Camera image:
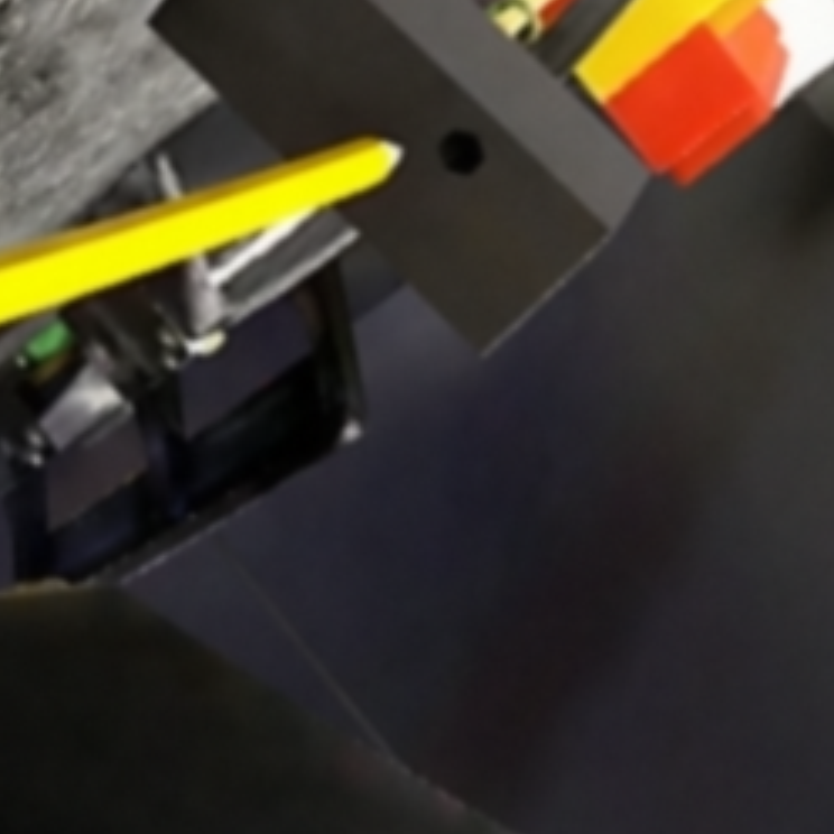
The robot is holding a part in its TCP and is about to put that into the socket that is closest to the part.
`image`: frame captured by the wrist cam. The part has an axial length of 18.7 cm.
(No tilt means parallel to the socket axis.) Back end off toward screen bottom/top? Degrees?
Toward screen top, 9°
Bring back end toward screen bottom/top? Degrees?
Toward screen bottom, 9°
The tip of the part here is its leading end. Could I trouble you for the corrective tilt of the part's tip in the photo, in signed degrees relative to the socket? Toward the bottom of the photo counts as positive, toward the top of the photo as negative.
-9°
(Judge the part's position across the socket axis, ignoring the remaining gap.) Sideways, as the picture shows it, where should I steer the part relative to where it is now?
Further right
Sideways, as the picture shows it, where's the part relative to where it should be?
Too far left
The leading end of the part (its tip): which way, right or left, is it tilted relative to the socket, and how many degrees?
Right, 4°
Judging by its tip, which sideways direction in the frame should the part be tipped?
Left
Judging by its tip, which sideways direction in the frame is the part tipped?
Right
